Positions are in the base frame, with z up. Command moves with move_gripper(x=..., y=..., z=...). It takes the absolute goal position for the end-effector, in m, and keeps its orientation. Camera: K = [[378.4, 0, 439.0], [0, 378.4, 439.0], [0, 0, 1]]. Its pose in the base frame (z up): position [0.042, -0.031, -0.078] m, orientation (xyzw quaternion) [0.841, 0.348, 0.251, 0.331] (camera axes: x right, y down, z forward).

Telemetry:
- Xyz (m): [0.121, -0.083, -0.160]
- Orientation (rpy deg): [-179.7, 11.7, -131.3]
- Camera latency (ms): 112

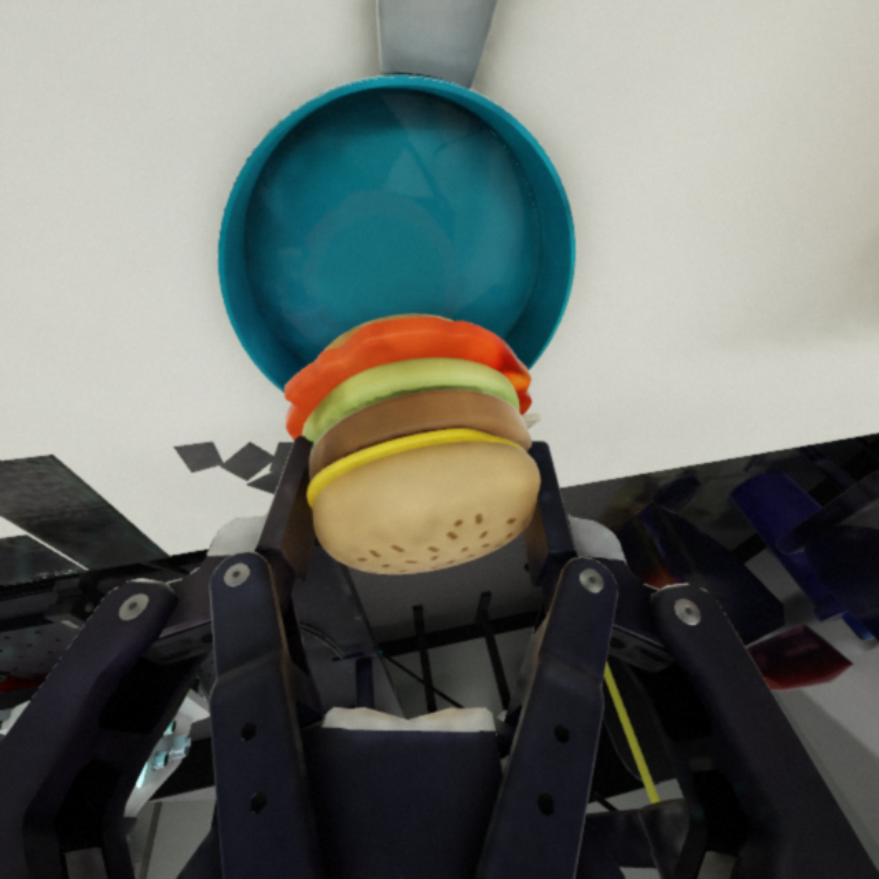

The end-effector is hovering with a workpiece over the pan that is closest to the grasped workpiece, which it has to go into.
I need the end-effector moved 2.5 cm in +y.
move_gripper(x=0.121, y=-0.058, z=-0.160)
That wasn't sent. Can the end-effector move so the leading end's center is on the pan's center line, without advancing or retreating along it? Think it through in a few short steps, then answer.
Now at [0.121, -0.083, -0.160]
Move by [-0.010, 0.016, 0.000]
x: 0.121 - 0.010 = 0.111
y: -0.083 + 0.016 = -0.067
z: -0.160 + 0.000 = -0.160
So: move_gripper(x=0.111, y=-0.067, z=-0.160)
